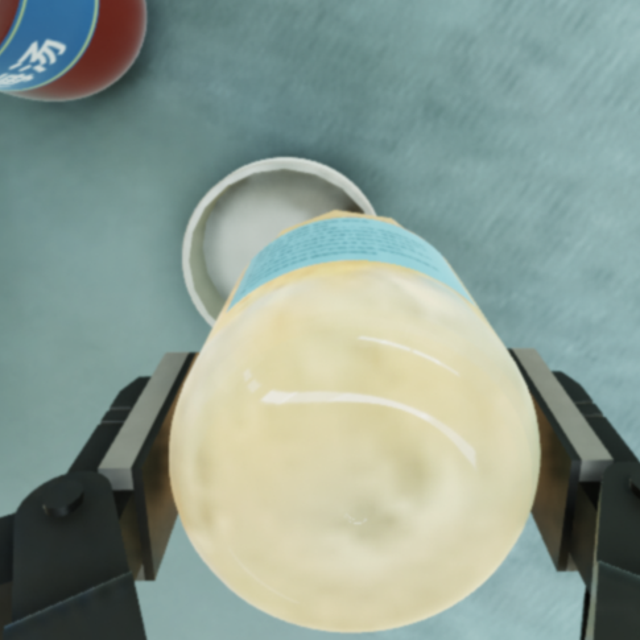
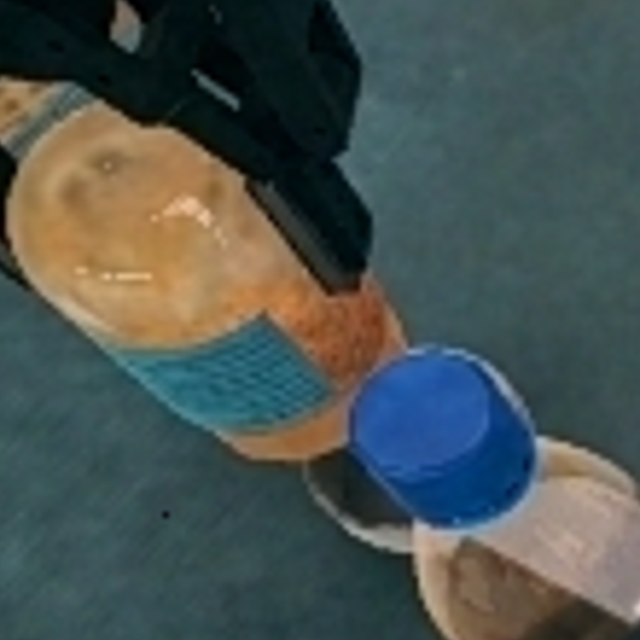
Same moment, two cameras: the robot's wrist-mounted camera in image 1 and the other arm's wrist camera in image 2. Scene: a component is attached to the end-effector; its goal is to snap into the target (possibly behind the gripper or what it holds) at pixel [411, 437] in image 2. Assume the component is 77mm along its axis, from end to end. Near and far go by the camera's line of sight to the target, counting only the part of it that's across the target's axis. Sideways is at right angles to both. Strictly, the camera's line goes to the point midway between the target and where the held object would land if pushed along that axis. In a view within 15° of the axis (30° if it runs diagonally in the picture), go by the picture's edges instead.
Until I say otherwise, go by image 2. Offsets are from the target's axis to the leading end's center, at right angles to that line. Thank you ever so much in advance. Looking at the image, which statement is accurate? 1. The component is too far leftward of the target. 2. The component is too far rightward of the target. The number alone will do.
1

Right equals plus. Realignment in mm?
10.6 mm

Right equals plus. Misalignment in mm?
-10.6 mm

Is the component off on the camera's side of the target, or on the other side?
the other side
